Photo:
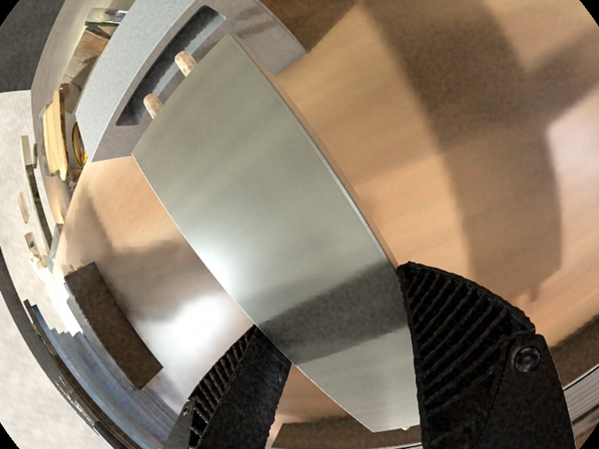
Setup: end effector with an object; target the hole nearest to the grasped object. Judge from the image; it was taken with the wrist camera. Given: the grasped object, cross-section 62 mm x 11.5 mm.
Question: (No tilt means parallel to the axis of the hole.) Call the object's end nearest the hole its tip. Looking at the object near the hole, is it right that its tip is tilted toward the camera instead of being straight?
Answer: Yes
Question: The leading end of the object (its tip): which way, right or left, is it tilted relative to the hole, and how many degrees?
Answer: Left, 4°
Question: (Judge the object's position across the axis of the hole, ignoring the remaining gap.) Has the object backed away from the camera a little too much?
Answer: No
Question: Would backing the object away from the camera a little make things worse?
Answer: No
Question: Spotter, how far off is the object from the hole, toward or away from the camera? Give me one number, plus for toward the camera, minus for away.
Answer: +3.4 mm
